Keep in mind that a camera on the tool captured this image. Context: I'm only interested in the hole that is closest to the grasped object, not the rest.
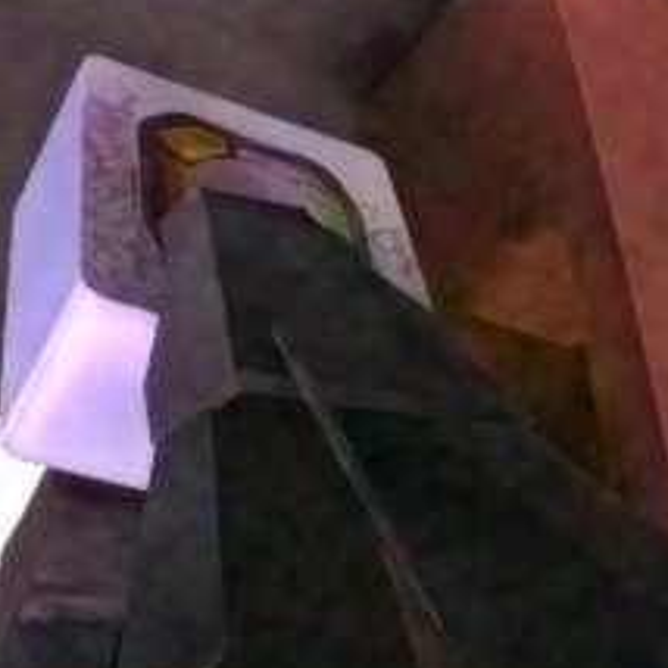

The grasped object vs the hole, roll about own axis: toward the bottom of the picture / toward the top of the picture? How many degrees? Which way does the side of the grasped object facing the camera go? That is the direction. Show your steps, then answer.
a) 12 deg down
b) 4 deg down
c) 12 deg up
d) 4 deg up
Across its leading end, its midline runs from (321, 400) to (417, 261)
Matched to the hole, that would run from (319, 384) to (421, 277)
So it's rolled about 12° toward the top of the picture
Answer: c

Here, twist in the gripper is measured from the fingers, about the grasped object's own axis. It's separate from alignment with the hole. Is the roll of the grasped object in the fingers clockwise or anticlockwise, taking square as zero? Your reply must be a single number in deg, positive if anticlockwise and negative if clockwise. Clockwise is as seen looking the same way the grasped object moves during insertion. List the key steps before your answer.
Across its leading end, its midline runs from (321, 400) to (417, 261)
Square in the fingers, that would run from (320, 393) to (419, 268)
So it's rolled about 6° anticlockwise
Answer: 6

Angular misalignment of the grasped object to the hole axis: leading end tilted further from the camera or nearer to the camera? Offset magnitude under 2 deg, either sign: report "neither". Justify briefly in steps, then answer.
Leading end at (367, 333)
30 mm back along its center line: (107, 258)
If it were straight, that would be at (111, 243)
The difference has a component of 0.2 px nearer to the camera
At about 2.44 px/mm, that's 0.2 / 2.44 = 0.1 mm
Its tail end leans asin(0.1 / 30) = 0° that way
Answer: neither

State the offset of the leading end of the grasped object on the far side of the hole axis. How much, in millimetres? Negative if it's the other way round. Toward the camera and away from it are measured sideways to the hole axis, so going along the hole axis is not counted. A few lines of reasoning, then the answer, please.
Leading end at (367, 333), hole at (513, 386)
Gap along the axis ≈ 18.8 mm
Pushed straight in, it lands at (506, 379)
Its miss has a component of 8.5 px further from the camera
Scale that way ≈ 4.78 px/mm
Offset = 8.5 / 4.78 = 1.8 mm
Answer: 1.8
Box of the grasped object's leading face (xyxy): [298, 155, 461, 533]
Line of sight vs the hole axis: 56 deg
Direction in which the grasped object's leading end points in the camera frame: [0.88, 0.34, 0.32]
